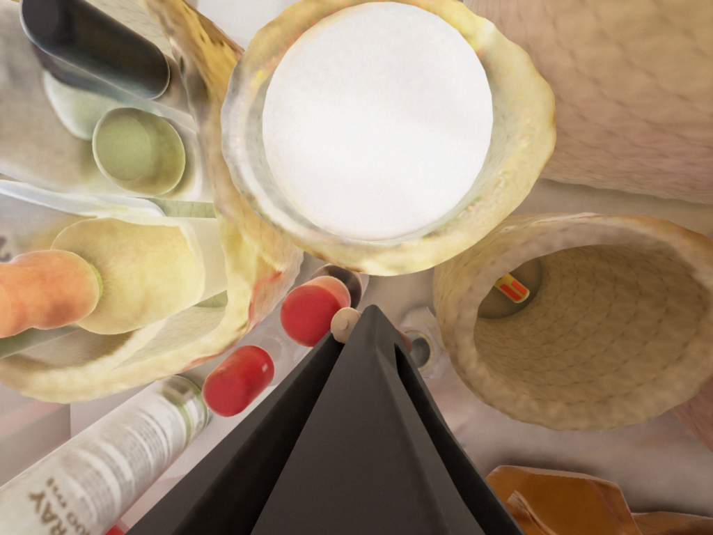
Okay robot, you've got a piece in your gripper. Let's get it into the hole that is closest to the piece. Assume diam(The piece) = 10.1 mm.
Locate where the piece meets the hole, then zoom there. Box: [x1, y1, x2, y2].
[350, 290, 450, 390]
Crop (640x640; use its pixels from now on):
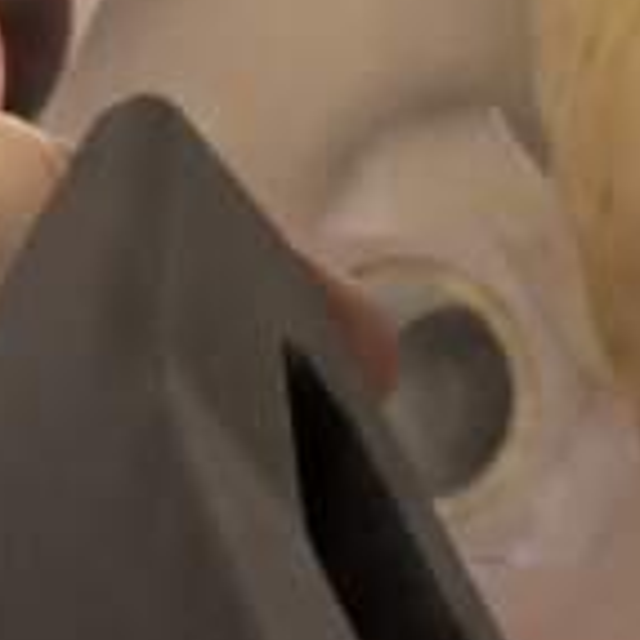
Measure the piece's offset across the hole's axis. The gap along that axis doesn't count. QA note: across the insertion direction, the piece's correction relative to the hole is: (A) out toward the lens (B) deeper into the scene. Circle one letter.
A
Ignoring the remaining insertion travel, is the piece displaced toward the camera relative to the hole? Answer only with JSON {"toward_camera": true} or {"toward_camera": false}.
{"toward_camera": false}
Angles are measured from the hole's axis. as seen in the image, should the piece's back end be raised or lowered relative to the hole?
it should be lowered.
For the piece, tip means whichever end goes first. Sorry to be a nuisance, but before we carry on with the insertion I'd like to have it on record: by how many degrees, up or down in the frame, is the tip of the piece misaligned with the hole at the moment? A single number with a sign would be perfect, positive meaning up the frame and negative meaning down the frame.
-2°
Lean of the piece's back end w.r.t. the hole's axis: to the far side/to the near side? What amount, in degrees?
far side, 1°
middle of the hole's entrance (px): [407, 389]
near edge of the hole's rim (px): [512, 417]
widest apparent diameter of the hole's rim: 223 px
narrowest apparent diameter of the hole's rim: 205 px
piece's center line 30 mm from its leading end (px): [106, 273]
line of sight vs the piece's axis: 23°
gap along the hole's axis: 11.7 mm
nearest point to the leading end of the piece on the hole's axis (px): [347, 373]
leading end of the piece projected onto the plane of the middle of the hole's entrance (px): [387, 370]
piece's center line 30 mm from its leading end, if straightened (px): [108, 293]
